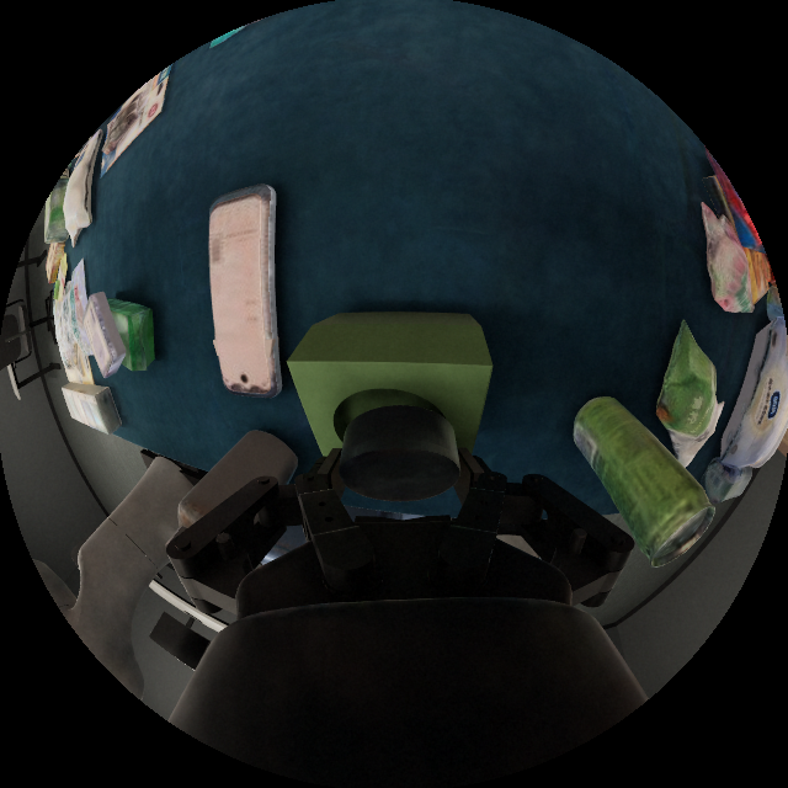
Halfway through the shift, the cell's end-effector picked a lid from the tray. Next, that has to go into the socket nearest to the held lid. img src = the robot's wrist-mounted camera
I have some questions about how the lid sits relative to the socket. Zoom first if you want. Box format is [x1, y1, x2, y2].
[280, 310, 500, 530]
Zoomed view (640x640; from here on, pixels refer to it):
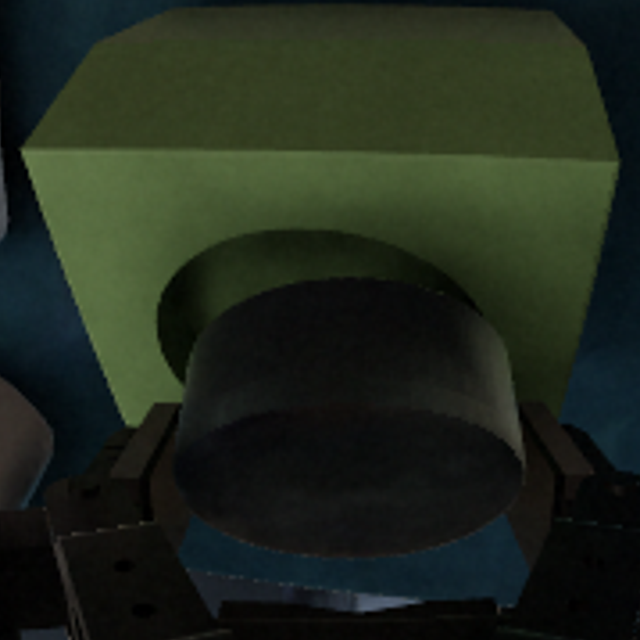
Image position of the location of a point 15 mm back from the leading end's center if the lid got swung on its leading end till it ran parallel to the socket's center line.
(340,448)
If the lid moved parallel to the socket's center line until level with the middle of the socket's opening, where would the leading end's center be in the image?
(352,357)
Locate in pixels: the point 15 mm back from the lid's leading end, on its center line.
(349,451)
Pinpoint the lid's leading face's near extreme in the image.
(368,275)
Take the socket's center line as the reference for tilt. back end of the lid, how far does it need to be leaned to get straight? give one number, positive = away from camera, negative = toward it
-4°
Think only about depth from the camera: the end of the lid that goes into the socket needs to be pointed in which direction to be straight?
Away from the camera
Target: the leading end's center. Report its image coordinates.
(349,382)
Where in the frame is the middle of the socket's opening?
(322,357)
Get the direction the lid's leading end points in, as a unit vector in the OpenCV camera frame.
[0.00, -0.72, 0.69]
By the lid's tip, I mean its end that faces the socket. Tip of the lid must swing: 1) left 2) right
2
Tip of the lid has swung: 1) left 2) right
1
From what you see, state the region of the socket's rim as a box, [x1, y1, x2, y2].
[156, 229, 492, 451]
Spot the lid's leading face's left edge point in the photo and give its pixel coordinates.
(188,373)
